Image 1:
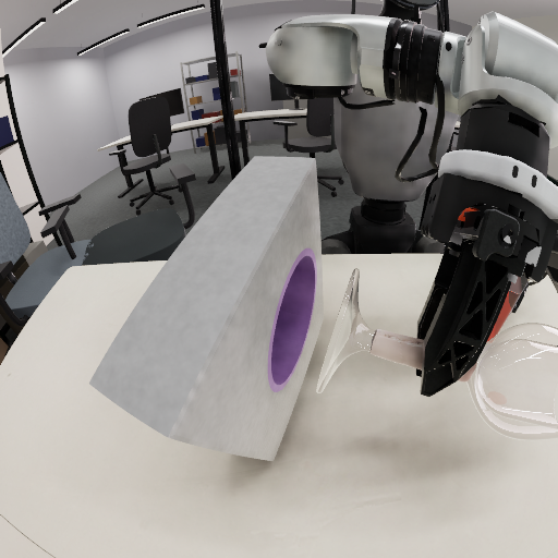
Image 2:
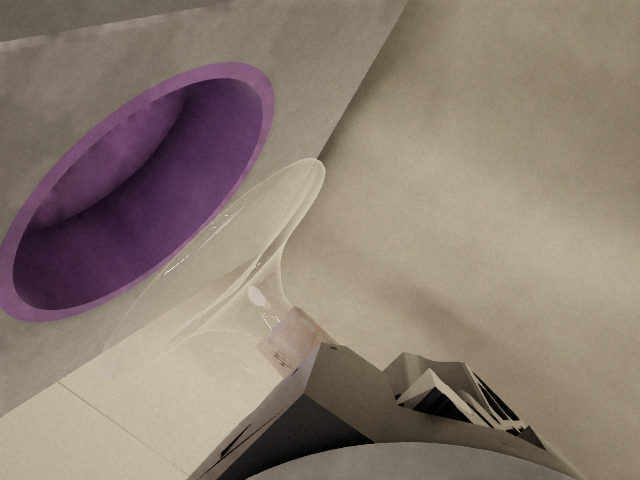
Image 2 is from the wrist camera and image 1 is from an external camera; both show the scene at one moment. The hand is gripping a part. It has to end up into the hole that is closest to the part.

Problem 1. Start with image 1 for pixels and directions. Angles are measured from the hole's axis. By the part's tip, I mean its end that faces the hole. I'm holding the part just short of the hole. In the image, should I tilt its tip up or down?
Down

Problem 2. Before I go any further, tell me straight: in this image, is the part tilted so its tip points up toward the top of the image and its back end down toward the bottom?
Yes

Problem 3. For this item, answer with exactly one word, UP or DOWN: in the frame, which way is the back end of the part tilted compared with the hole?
DOWN

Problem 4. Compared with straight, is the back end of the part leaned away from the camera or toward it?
Away from the camera

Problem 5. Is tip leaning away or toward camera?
toward
